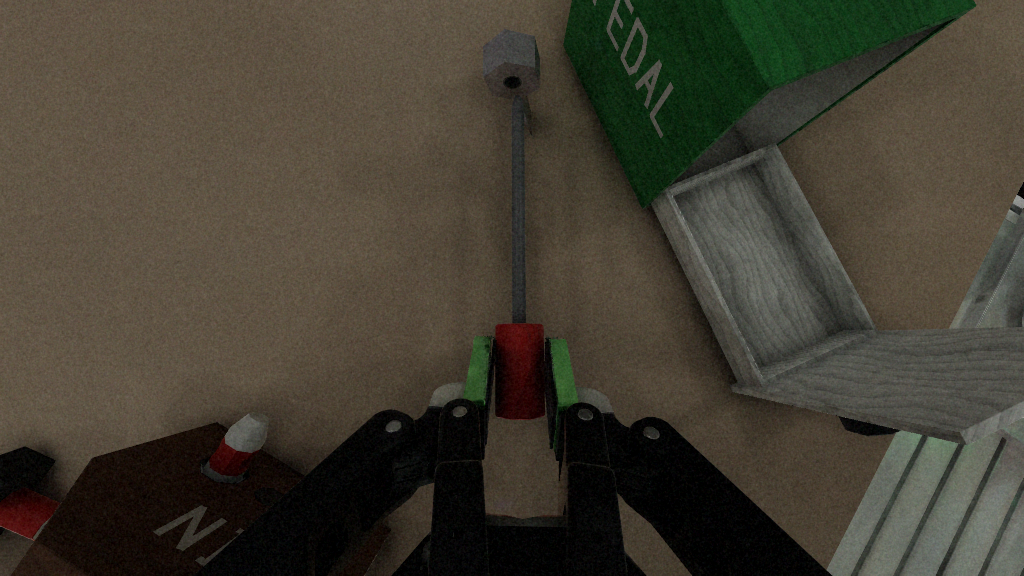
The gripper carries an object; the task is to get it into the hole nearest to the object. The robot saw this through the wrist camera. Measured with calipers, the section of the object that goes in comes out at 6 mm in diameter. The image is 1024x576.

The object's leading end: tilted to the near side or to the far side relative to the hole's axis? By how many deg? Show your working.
If it were straight, the object would be seen about 55° from end-on
It's seen about 54° from end-on
Its rear end leans 55 - 54 = 1° to the near side, so its leading end points to the far side
So: Far side, 1 degree

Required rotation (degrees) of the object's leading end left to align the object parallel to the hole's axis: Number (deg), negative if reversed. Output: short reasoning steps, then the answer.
Leading end at (517, 95)
50 mm back along its center line: (518, 197)
If it were straight, that would be at (518, 198)
The difference has a component of 0.6 px left
At about 2.23 px/mm, that's 0.6 / 2.23 = 0.3 mm
Its rear end leans asin(0.3 / 50) = 0° that way
So: 0

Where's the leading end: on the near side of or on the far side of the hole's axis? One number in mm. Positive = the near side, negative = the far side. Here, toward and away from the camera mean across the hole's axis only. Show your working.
Leading end at (517, 95), hole at (512, 82)
Gap along the axis ≈ 3.0 mm
Pushed straight in, it lands at (517, 90)
Its miss has a component of 7.6 px to the far side
Scale that way ≈ 1.45 px/mm
Offset = 7.6 / 1.45 = 5.2 mm
So: -5.2

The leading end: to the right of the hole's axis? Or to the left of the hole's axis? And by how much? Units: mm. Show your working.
Leading end at (517, 95), hole at (512, 82)
Gap along the axis ≈ 3.0 mm
Pushed straight in, it lands at (517, 90)
Its miss has a component of 5.1 px right
Scale that way ≈ 2.16 px/mm
Offset = 5.1 / 2.16 = 2.4 mm
So: Right, 2.4 mm
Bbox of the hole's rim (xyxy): [504, 77, 520, 87]
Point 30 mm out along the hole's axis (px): (513, 144)
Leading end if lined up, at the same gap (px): (512, 88)
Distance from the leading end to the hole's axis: 5.8 mm
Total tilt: 1 degree
